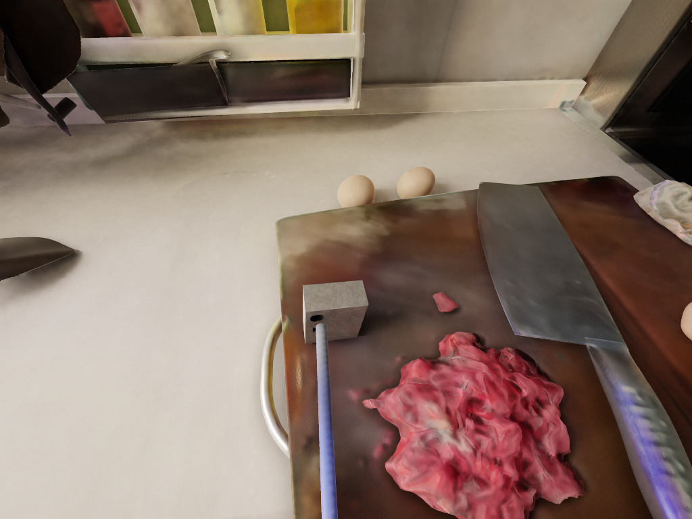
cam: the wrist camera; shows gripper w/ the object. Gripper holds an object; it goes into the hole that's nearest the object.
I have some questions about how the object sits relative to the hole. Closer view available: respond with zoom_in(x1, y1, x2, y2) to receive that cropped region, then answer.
zoom_in(280, 290, 380, 390)
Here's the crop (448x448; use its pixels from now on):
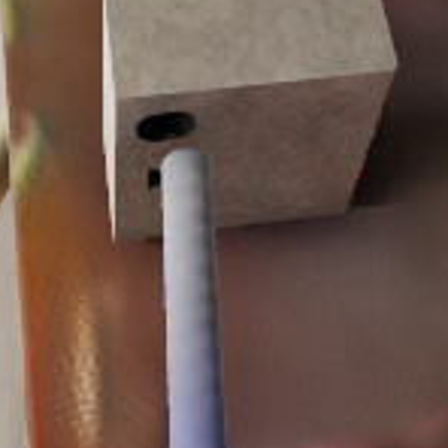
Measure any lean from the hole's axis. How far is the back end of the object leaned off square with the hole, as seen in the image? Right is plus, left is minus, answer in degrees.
-4.5°
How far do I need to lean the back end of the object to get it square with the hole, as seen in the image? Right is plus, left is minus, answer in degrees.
4.5°
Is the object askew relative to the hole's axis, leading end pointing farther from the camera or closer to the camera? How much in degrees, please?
Farther, 7.8°
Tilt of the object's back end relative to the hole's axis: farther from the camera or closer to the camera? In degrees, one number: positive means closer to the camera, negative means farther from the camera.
7.8
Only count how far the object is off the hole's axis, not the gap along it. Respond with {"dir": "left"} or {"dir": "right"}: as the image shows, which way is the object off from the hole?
{"dir": "right"}
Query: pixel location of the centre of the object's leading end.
(186, 158)
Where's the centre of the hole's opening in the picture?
(165, 126)
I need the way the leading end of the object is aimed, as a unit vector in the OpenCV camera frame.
[-0.10, -0.69, 0.71]
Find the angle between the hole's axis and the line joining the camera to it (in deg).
63.3°
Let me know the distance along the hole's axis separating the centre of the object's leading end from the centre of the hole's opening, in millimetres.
6 mm
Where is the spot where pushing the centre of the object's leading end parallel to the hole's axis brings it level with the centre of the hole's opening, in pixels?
(180, 119)
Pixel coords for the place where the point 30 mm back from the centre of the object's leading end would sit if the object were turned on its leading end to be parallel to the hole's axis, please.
(215, 371)
